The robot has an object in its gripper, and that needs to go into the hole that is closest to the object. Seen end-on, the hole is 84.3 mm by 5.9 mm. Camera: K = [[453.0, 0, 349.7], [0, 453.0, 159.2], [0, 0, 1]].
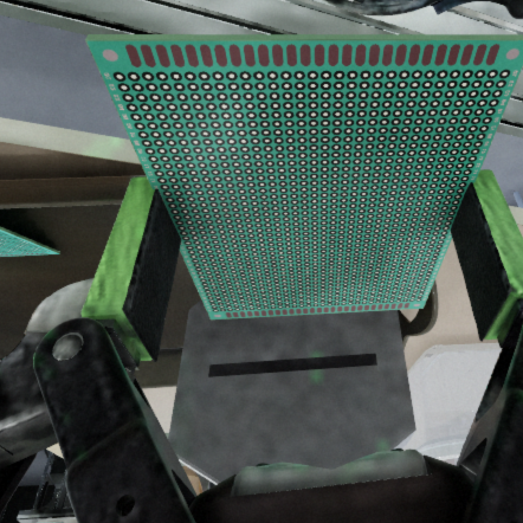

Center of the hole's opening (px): (294, 364)
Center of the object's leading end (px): (319, 312)
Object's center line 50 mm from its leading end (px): (319, 242)
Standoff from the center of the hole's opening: 7.51 cm
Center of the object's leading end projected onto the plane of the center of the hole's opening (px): (320, 375)
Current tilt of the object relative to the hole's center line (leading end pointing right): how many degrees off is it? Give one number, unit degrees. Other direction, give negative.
-1
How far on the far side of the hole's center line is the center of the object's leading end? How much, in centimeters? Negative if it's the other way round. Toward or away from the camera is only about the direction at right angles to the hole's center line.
-0.70
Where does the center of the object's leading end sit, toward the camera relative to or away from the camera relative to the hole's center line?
Toward
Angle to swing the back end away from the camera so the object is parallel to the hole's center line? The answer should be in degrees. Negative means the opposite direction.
+1
